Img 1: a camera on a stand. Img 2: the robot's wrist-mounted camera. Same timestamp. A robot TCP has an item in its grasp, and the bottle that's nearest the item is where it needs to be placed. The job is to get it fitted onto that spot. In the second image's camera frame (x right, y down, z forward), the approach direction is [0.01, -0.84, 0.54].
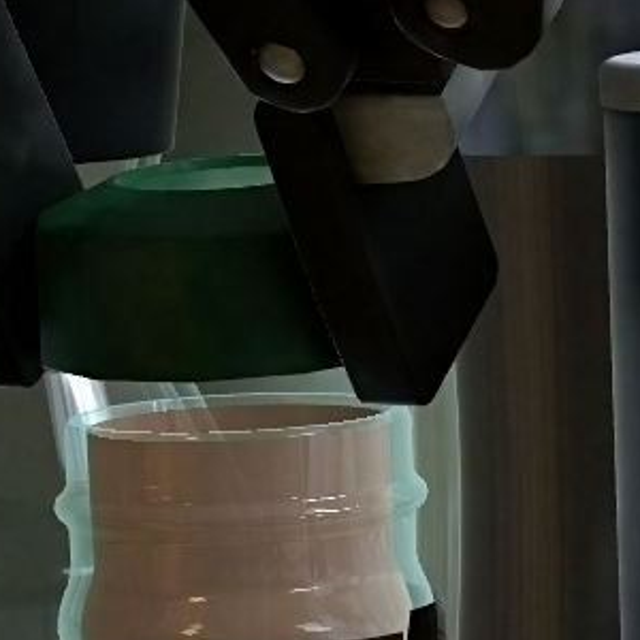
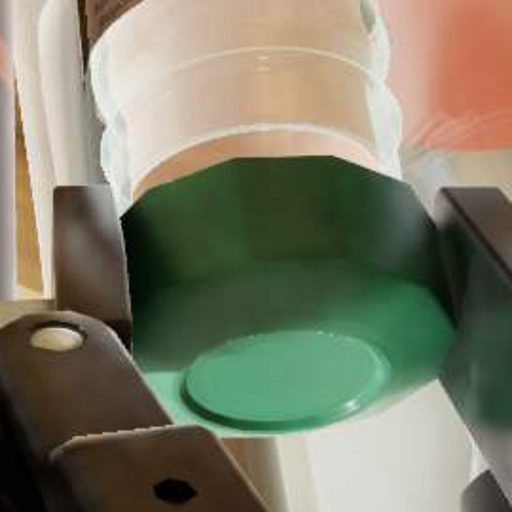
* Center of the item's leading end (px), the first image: [241, 343]
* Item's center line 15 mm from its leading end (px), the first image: [230, 196]
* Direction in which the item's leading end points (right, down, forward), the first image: [0.08, 0.98, 0.21]
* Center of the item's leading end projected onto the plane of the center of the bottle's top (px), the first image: [244, 409]

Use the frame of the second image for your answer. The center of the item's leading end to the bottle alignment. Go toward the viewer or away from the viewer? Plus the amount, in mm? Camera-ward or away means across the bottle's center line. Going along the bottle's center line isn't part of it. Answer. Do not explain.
Toward, 2.0 mm

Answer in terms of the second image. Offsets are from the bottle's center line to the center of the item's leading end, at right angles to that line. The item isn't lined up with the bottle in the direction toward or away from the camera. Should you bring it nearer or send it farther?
Nearer
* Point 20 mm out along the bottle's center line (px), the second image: [275, 349]
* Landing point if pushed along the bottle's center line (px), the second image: [256, 212]
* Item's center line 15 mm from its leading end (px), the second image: [277, 365]
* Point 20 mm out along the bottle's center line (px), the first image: [228, 213]
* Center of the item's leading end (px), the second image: [262, 258]
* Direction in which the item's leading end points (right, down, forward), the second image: [0.02, -0.79, 0.61]

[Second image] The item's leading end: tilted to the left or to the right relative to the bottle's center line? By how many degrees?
Left, 1 degree

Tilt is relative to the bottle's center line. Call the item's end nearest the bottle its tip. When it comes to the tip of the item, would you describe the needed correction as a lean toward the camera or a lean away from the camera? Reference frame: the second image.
Toward
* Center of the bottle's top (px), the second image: [256, 204]
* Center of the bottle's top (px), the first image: [237, 411]
